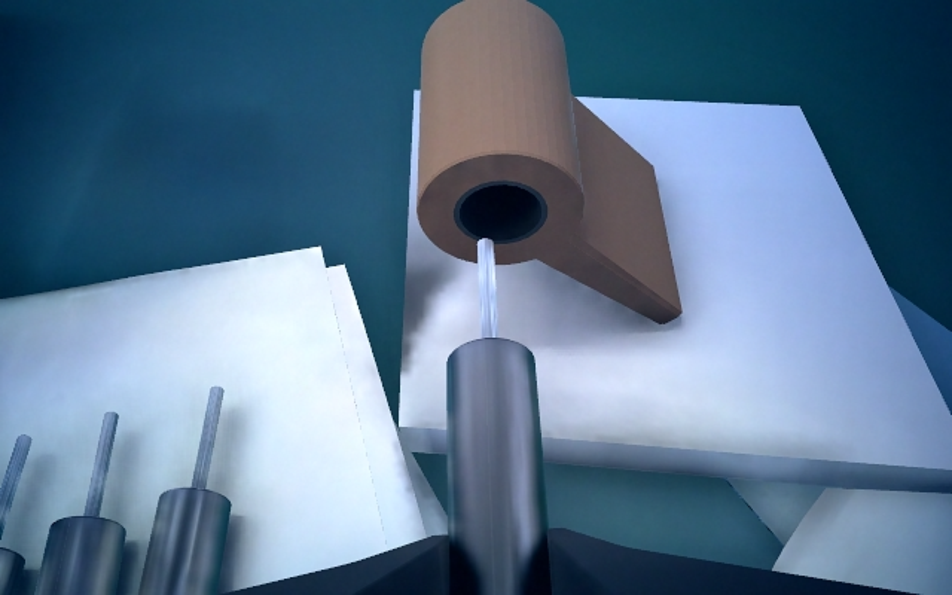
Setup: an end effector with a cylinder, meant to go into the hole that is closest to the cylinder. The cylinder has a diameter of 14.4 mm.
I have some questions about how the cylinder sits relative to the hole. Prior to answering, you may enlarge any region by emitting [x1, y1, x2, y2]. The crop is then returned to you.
[290, 80, 720, 510]
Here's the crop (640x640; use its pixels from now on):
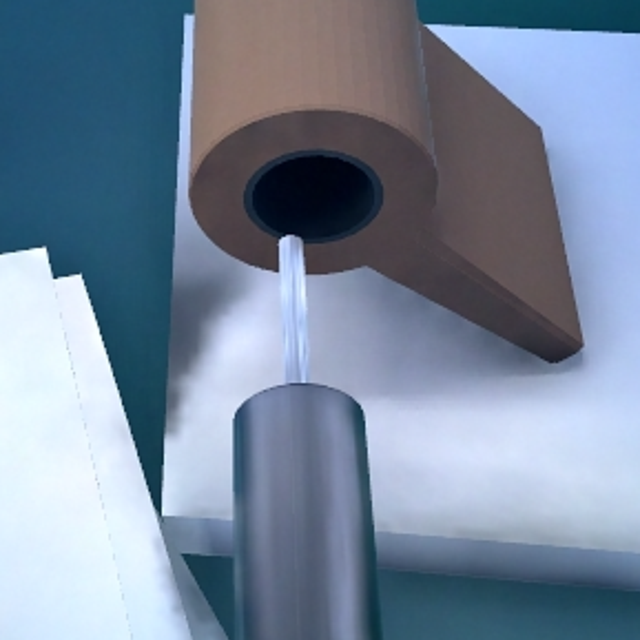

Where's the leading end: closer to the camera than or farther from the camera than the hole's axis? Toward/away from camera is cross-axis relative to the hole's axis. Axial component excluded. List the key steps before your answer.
Leading end at [290, 241], hole at [313, 198]
Gap along the axis ≈ 11.2 mm
Pushed straight in, it lands at [288, 174]
Its miss has a component of 25.3 px closer to the camera
Scale that way ≈ 5.23 px/mm
Offset = 25.3 / 5.23 = 4.8 mm
Answer: Closer

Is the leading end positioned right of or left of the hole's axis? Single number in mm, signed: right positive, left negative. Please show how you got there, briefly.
Leading end at [290, 241], hole at [313, 198]
Gap along the axis ≈ 11.2 mm
Pushed straight in, it lands at [288, 174]
Its miss has a component of 24.0 px left
Scale that way ≈ 7.7 px/mm
Offset = 24.0 / 7.7 = 3.1 mm
Answer: -3.1

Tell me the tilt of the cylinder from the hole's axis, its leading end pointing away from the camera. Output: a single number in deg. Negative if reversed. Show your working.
Leading end at [290, 241]
50 mm back along its center line: [308, 616]
If it were straight, that would be at [302, 624]
The difference has a component of 7.6 px closer to the camera
At about 4.09 px/mm, that's 7.6 / 4.09 = 1.9 mm
Its rear end leans asin(1.9 / 50) = 2° that way, so its leading end points farther from the camera
Answer: +2

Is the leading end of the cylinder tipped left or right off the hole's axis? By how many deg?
1° left

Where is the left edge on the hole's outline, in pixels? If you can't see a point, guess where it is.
[251, 201]

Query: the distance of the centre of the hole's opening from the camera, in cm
16.8 cm

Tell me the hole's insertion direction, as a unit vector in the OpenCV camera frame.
[-0.02, -0.80, 0.59]
